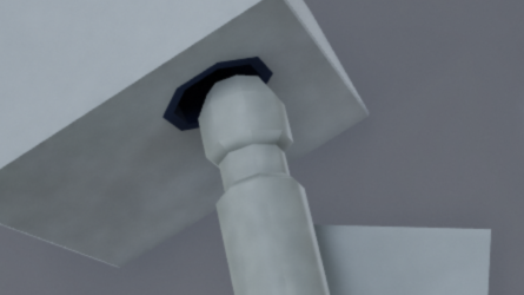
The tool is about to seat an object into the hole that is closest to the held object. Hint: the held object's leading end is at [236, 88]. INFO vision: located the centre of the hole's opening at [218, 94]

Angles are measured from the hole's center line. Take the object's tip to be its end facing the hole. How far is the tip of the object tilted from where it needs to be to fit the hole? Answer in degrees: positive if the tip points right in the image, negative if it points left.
+13.9°
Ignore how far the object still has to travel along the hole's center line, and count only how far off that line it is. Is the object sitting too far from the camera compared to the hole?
No
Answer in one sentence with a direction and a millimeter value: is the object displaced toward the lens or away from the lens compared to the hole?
It is displaced 2.7 mm toward the lens.
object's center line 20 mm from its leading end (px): [263, 211]
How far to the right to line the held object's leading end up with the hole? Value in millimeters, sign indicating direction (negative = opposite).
-2.8
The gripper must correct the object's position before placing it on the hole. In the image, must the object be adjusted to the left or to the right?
To the left
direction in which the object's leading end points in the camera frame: [-0.22, -0.92, 0.31]
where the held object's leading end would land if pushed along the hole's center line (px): [231, 78]
